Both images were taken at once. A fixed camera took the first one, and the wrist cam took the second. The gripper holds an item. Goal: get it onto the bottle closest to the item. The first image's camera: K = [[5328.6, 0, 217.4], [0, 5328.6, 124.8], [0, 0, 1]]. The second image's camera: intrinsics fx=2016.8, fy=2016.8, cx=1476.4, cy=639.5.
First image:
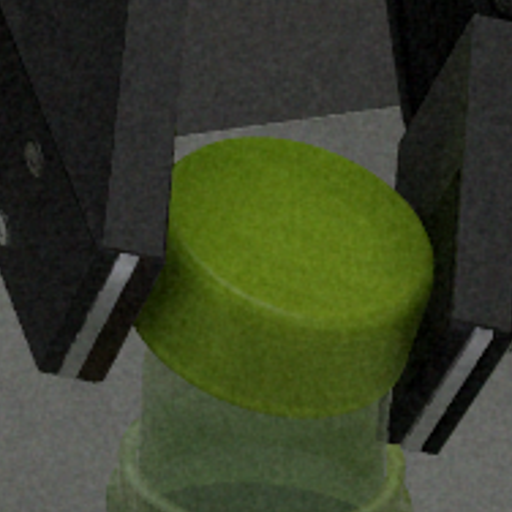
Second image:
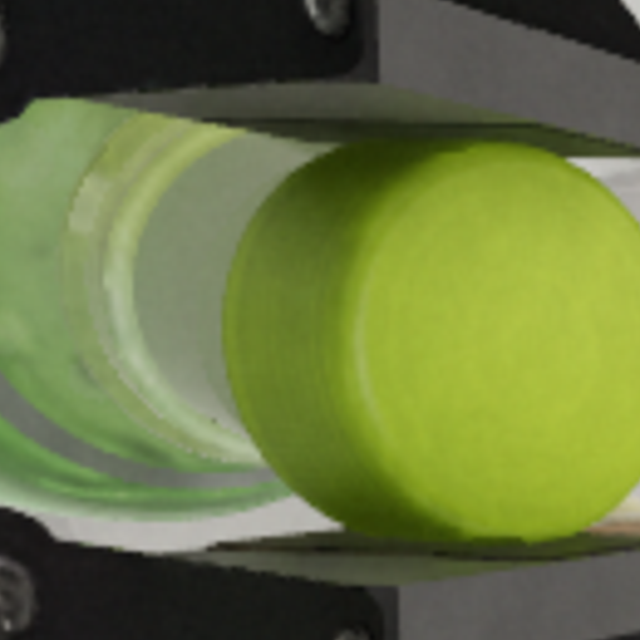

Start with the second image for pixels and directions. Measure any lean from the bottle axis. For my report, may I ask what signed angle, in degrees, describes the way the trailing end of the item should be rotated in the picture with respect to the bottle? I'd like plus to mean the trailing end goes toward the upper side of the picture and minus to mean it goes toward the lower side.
-15.1°

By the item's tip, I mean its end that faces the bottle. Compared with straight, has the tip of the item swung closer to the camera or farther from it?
closer
